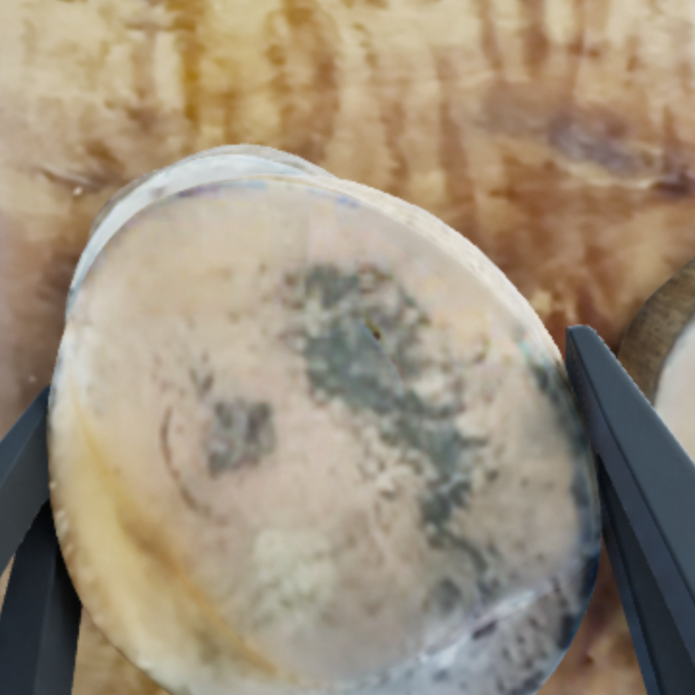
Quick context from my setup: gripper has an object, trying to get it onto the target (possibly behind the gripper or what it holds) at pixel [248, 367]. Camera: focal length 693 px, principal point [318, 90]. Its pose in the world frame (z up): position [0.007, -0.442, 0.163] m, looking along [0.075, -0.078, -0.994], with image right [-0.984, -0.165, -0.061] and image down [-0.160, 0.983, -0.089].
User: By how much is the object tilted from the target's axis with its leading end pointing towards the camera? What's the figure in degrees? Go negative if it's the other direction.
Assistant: -1
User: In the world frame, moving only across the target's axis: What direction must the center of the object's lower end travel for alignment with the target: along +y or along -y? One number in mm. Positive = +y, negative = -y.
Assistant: 0.9
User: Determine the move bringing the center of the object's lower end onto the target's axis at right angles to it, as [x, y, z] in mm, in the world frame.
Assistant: [15.8, 0.9, 0.0]
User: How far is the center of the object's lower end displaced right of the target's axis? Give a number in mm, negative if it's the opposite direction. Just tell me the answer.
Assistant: 15.5
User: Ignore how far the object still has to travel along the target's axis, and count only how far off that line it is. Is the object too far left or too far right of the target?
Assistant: right
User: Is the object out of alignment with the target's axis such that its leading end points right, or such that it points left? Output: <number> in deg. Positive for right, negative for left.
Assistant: 5
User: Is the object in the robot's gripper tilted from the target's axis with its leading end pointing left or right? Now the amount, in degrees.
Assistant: Right, 5 degrees
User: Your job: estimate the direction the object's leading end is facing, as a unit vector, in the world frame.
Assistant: [-0.09, 0.03, -1.00]
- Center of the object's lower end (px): [335, 396]
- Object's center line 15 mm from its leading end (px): [322, 428]
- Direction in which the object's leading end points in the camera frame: [0.14, 0.13, 0.98]
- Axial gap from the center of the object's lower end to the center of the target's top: 8.7 mm
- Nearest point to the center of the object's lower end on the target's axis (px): [240, 383]
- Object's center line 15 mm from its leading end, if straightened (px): [331, 432]
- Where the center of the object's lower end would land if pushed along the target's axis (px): [336, 379]
